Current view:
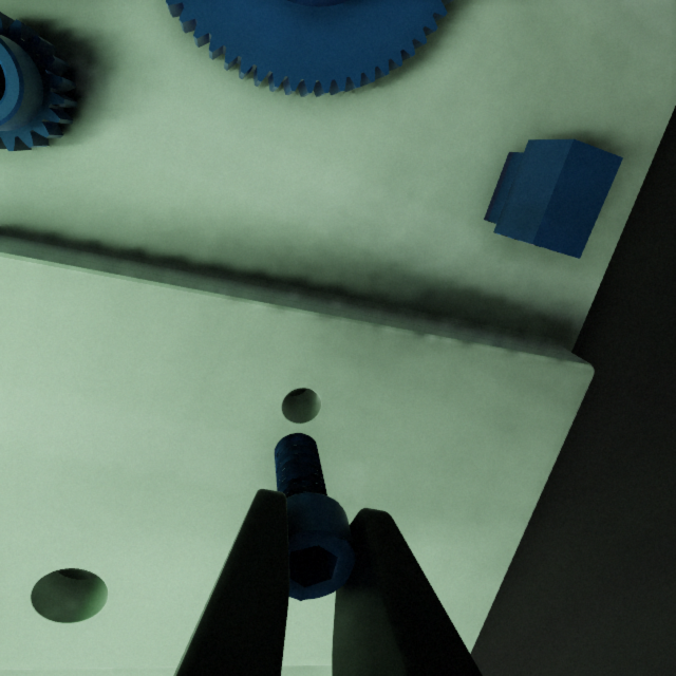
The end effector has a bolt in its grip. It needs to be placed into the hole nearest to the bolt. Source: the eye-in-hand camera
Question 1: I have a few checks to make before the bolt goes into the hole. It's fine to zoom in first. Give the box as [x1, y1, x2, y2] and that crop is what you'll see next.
[130, 310, 440, 620]
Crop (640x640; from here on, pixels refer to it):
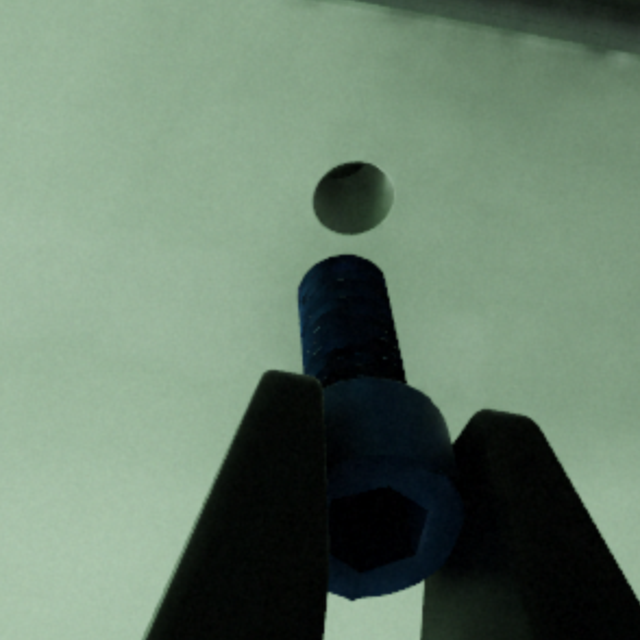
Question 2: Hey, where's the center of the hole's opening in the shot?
(354, 199)
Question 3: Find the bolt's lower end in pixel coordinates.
(341, 288)
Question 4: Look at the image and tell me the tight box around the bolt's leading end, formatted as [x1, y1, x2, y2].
[297, 250, 385, 326]
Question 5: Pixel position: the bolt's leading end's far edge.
(352, 324)
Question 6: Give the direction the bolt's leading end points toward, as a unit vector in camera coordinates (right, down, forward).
[-0.15, -0.37, 0.92]
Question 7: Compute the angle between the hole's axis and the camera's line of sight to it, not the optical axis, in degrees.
29 degrees
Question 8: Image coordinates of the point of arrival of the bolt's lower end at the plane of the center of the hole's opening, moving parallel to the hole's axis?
(313, 178)
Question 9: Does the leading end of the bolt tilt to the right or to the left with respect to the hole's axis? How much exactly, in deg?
right, 4 degrees
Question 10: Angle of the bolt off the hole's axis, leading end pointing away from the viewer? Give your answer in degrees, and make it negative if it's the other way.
0
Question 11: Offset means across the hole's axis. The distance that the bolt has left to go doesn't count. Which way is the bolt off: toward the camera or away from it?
Toward the camera, 4.0 mm.
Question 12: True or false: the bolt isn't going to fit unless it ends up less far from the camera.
False
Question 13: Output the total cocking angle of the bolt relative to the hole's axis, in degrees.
4 degrees
